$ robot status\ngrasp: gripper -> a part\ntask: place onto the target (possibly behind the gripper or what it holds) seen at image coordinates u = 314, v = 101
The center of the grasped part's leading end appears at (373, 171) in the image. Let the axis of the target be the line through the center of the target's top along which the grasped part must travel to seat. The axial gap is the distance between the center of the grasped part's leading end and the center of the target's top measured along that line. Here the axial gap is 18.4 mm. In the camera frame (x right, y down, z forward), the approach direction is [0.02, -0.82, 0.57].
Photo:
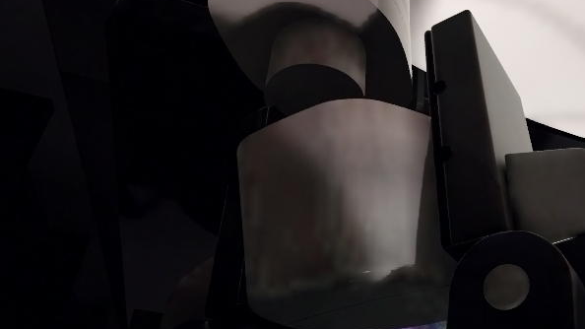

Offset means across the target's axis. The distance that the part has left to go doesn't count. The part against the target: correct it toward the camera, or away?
away

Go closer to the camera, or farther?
Farther.

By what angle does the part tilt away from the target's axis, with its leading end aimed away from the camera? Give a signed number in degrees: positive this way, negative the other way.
-12

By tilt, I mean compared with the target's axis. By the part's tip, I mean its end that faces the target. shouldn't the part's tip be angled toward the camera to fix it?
no

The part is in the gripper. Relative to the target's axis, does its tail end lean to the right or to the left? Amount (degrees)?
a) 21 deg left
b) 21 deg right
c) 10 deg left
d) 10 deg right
d

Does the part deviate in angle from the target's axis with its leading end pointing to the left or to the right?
Left

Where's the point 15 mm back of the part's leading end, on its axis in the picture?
(389, 266)

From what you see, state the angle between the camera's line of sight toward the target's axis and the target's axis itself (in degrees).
47 deg

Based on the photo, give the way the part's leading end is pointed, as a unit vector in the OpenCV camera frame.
[-0.14, -0.91, 0.38]

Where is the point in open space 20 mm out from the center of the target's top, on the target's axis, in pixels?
(305, 194)

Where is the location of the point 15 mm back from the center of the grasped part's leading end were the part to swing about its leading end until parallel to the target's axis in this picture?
(372, 259)

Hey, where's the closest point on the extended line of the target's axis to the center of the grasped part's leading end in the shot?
(306, 186)

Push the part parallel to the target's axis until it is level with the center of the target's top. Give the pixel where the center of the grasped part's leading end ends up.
(374, 84)
